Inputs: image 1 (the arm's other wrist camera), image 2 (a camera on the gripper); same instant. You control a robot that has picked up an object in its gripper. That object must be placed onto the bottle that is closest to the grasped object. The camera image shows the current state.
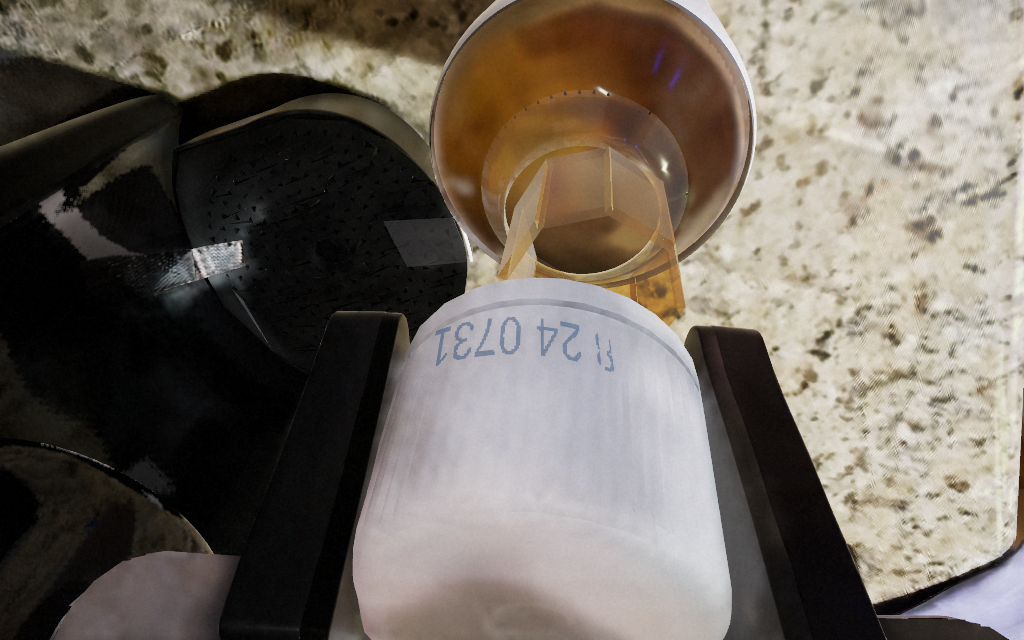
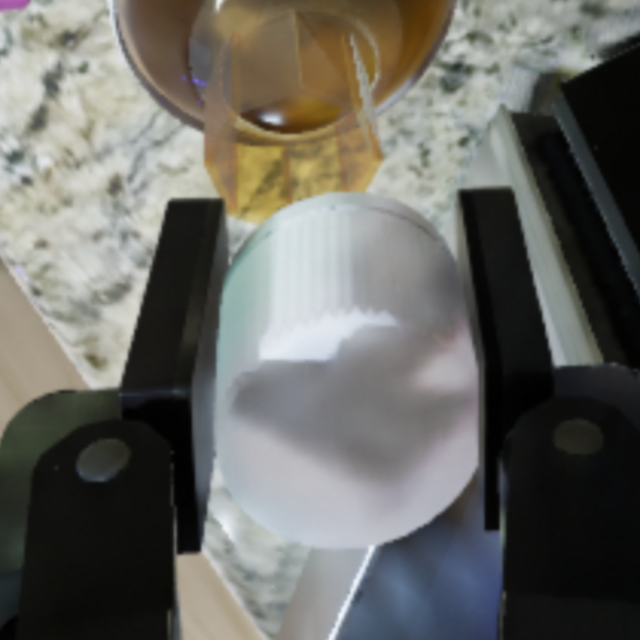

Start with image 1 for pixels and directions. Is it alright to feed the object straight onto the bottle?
Not yet. Tilt the object's tail end 6.6 degrees closer to the camera, pivoting on its leading end. Move the object 4.3 mm right and 2.7 mm farther from the camera. Then slide it straight on.
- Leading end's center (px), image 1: [547, 396]
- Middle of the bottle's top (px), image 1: [591, 292]
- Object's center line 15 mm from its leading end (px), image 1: [537, 521]
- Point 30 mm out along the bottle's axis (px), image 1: [586, 443]
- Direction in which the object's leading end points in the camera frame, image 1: [0.10, -0.63, 0.77]
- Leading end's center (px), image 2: [341, 299]
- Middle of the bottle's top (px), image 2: [295, 161]
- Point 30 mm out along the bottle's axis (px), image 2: [308, 308]
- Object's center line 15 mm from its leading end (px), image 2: [350, 378]
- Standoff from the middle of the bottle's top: 26.4 mm
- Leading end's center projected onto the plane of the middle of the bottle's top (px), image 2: [325, 173]
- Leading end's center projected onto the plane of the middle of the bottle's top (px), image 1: [561, 273]

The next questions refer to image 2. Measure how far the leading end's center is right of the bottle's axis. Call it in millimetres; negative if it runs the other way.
4.2
